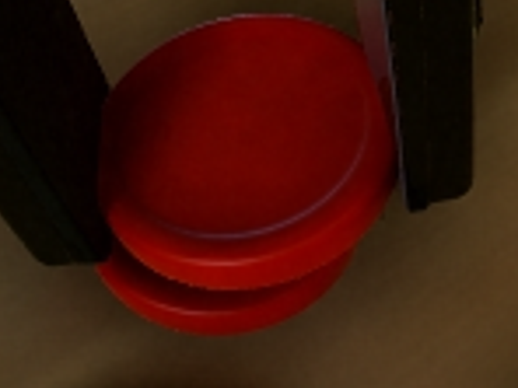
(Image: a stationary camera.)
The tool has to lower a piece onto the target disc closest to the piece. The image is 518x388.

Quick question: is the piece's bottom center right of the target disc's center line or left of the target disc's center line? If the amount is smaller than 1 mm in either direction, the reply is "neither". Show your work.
Bottom at [248, 155], target disc at [217, 182]
Gap along the axis ≈ 4.2 mm
Pushed straight on, it lands at [251, 179]
Its miss has a component of 33.8 px right
Scale that way ≈ 9.27 px/mm
Offset = 33.8 / 9.27 = 3.6 mm
Final answer: Right

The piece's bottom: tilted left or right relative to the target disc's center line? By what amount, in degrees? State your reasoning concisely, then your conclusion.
Bottom at [248, 155]
10 mm back along its center line: [227, 92]
If it were straight, that would be at [240, 91]
The difference has a component of 12.7 px left
At about 10.68 px/mm, that's 12.7 / 10.68 = 1.2 mm
Its rear end leans asin(1.2 / 10) = 7° that way, so its bottom points right
Final answer: Right, 7 degrees

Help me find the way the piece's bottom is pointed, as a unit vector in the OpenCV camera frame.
[0.13, 0.64, 0.75]

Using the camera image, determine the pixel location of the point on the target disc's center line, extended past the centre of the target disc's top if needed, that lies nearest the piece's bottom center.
[213, 158]
